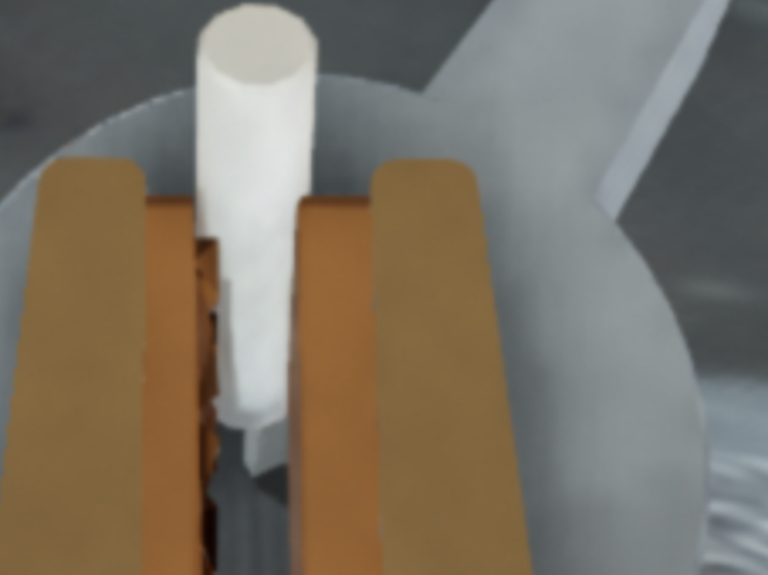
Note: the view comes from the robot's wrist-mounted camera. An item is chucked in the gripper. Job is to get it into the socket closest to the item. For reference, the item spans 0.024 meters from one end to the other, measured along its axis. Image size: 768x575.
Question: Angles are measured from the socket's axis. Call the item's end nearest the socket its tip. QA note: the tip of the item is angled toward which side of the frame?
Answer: Right
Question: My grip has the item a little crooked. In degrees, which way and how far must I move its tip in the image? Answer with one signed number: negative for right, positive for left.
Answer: 3.2°
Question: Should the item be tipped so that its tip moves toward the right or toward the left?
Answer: Its tip should move toward the left.
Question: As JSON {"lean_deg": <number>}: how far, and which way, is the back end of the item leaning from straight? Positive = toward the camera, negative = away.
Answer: {"lean_deg": -17.8}
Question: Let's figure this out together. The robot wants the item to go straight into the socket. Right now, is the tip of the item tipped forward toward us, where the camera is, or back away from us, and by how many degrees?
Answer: Forward toward us, 17.8 degrees.
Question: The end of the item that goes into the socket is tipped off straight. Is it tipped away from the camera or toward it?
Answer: toward
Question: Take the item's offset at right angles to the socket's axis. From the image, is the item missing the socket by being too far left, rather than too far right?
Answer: Yes
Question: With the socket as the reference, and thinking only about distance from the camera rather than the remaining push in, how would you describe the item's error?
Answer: Closer to the camera than the target
